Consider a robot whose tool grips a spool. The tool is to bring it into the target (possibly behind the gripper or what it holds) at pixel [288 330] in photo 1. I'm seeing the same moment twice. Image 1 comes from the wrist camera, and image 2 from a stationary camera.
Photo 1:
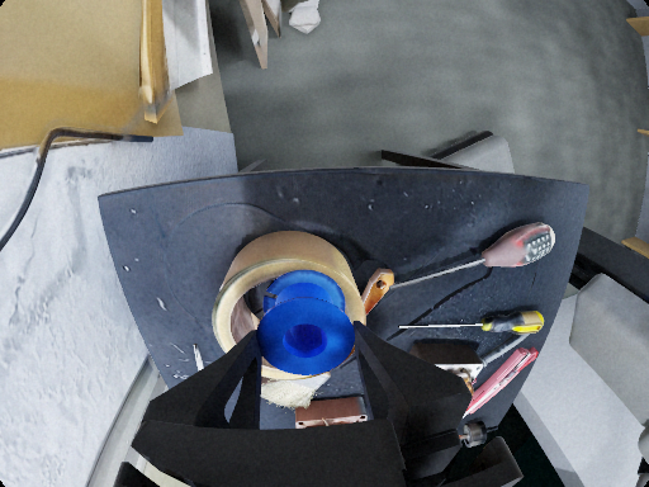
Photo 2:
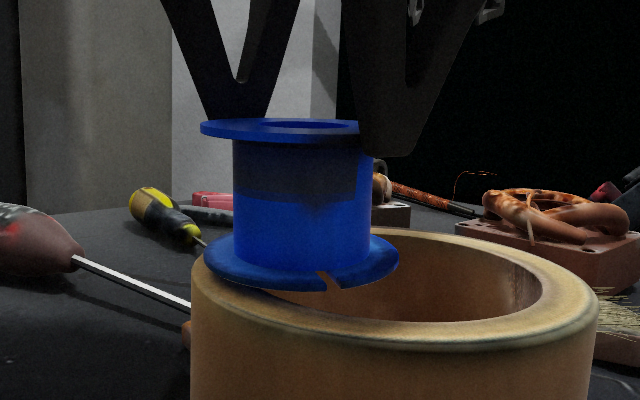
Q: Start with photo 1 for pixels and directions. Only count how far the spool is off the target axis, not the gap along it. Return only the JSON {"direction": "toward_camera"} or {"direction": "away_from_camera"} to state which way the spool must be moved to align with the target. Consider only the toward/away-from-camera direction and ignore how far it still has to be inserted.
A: {"direction": "away_from_camera"}
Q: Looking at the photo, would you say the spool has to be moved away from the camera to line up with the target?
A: Yes
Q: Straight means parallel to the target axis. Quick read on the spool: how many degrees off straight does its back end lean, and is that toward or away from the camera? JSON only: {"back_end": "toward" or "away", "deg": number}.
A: {"back_end": "toward", "deg": 2.6}
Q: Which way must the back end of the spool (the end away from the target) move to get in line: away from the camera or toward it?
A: Away from the camera
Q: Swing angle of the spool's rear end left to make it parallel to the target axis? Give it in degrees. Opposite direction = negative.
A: -1.2
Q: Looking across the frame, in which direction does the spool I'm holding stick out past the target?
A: To the right.
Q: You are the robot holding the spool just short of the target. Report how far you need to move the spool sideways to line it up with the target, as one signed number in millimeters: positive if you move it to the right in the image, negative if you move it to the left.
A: -10.4 mm
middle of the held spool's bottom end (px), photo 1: (304, 306)
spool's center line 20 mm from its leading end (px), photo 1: (304, 325)
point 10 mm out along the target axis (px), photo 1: (287, 340)
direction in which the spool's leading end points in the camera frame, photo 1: [-0.08, -0.33, 0.94]
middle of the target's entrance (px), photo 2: (388, 265)
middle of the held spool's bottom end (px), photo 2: (301, 255)
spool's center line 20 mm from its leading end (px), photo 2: (303, 180)
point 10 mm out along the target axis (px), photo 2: (390, 230)
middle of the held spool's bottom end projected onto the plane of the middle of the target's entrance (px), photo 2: (301, 269)
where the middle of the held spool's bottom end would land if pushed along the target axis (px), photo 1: (303, 303)
